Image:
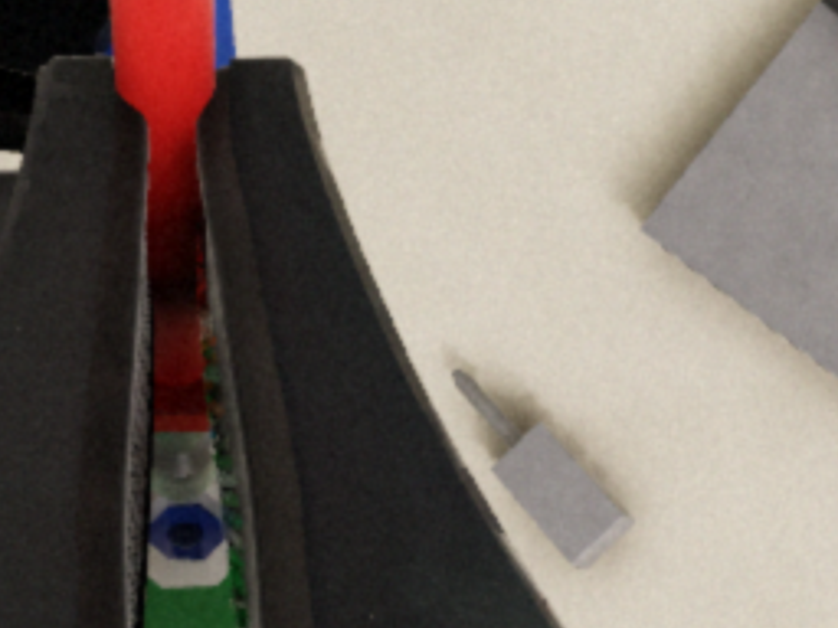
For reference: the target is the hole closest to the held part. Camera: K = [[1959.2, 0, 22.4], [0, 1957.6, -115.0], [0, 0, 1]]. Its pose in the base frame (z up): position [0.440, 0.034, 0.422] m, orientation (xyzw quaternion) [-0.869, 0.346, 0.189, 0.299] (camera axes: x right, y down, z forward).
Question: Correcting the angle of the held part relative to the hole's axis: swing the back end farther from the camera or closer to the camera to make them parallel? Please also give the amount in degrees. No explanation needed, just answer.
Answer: 0°

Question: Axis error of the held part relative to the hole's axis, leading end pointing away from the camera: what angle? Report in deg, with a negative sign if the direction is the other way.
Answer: 0

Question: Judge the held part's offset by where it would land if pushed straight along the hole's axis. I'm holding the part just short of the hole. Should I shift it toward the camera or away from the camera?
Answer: I should shift it toward the camera.

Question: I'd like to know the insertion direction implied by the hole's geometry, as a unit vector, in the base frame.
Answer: [-0.53, 0.01, -0.85]

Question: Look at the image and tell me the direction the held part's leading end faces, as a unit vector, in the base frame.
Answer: [-0.54, 0.01, -0.84]

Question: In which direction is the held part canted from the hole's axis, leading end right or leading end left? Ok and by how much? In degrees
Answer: left, 1°

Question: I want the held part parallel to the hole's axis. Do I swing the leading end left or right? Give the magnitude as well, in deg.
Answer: right, 1°

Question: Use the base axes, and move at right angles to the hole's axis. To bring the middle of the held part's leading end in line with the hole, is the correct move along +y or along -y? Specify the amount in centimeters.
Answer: -y, 0.17 cm

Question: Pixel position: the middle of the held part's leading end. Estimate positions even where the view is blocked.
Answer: (180, 487)

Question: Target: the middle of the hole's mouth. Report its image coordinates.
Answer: (185, 524)

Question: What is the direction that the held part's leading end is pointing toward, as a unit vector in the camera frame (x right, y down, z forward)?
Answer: [0.07, 0.71, 0.70]

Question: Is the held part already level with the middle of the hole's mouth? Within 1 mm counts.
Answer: no

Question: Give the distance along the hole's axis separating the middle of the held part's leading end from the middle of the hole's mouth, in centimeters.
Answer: 0.30 cm

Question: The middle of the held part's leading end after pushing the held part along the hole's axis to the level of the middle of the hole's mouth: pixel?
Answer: (181, 504)

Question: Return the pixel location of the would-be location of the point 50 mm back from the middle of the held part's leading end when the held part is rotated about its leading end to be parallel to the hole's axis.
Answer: (156, 118)
